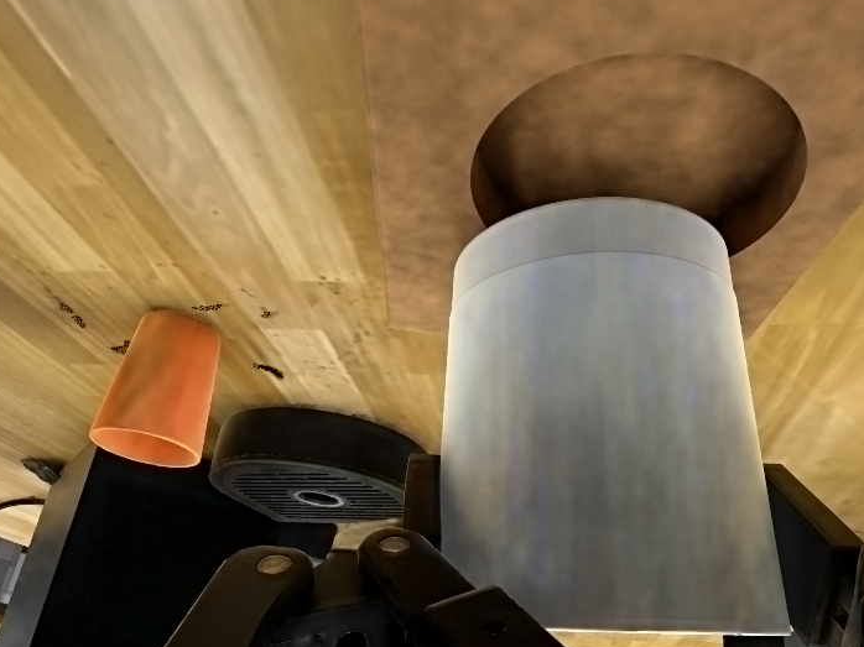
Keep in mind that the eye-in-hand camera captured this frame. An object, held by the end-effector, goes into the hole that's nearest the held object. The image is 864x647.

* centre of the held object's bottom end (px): (585, 270)
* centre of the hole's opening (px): (628, 190)
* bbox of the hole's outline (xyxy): [470, 52, 806, 282]
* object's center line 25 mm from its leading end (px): (589, 367)
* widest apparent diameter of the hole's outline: 338 px
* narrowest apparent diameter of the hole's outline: 227 px
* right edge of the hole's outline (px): (801, 185)
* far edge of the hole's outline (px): (621, 282)
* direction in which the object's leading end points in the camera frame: [0.02, -0.96, 0.29]
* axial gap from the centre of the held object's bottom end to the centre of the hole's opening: 5.2 mm
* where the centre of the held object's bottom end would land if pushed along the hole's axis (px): (586, 253)
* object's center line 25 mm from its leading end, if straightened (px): (580, 361)
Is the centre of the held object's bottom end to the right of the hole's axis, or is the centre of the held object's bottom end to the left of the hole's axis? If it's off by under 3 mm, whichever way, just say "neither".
left
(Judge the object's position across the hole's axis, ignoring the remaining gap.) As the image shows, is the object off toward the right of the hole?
No
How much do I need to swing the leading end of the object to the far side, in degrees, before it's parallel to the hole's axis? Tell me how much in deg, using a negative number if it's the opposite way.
+7
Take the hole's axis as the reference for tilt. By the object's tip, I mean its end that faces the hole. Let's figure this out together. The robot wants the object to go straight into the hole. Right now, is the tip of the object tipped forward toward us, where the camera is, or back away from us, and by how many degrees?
Forward toward us, 7 degrees.
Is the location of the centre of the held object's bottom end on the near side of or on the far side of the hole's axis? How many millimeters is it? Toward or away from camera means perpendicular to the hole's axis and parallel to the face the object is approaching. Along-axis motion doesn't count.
21.8 mm to the far side
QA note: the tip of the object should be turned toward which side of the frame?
Right
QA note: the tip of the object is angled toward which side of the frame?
Left
